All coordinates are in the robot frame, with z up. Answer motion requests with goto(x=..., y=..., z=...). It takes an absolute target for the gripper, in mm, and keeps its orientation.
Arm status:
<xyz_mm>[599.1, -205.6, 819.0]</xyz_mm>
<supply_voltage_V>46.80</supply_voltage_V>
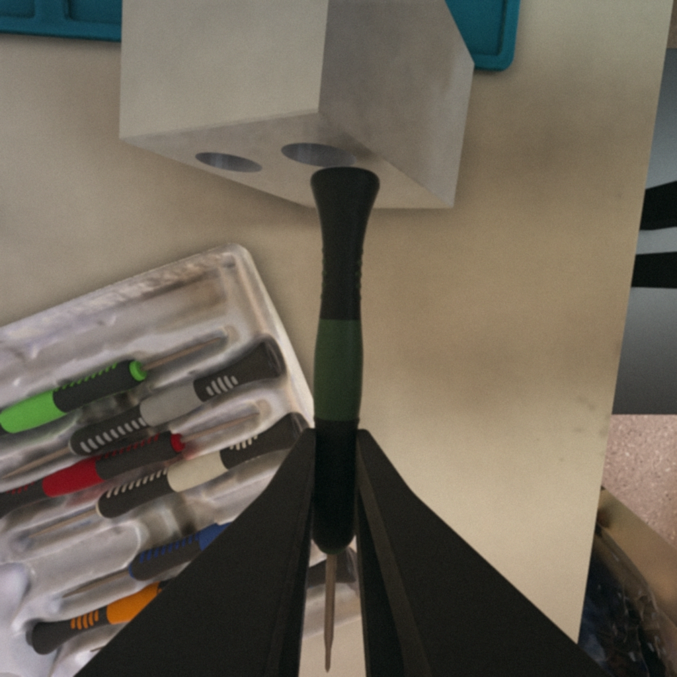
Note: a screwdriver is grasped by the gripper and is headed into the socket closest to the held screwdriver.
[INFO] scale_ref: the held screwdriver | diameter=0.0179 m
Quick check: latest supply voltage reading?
46.80 V
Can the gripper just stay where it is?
goto(x=599.1, y=-205.6, z=819.0)
